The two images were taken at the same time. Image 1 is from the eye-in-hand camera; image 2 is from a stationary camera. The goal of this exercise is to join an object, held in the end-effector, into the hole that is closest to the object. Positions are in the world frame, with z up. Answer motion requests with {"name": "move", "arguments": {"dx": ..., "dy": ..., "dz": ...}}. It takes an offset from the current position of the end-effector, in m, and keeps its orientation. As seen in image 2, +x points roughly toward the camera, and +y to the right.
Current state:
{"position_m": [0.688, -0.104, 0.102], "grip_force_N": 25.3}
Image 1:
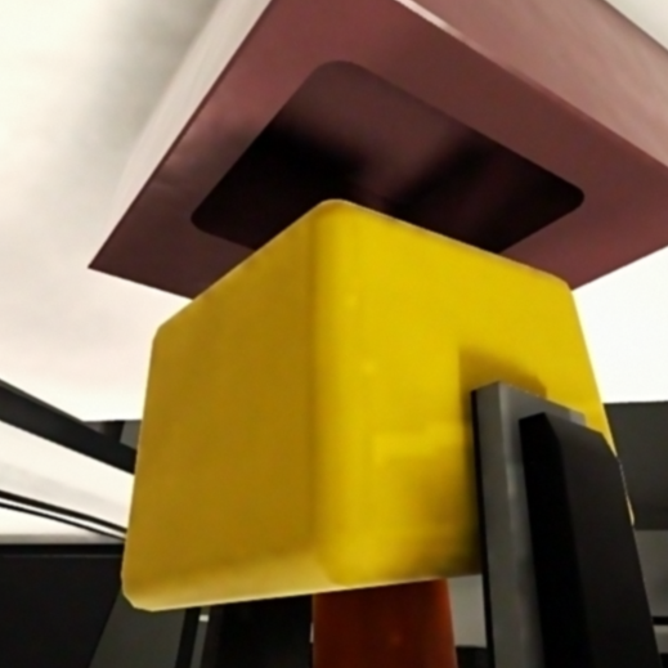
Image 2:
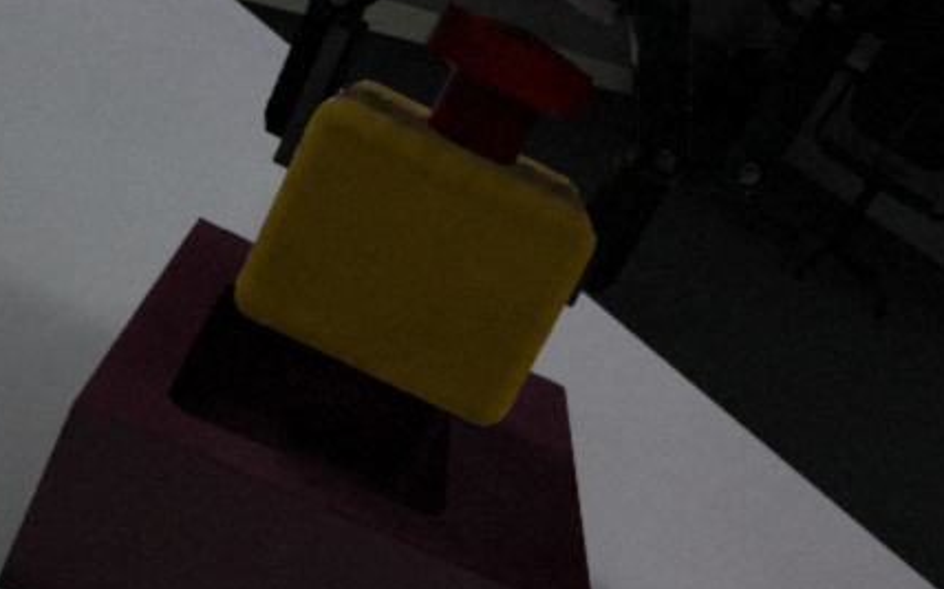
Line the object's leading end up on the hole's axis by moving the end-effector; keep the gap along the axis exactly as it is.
{"name": "move", "arguments": {"dx": 0.000, "dy": -0.005, "dz": 0.000}}

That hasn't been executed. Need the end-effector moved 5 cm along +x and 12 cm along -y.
{"name": "move", "arguments": {"dx": 0.050, "dy": -0.120, "dz": 0.000}}
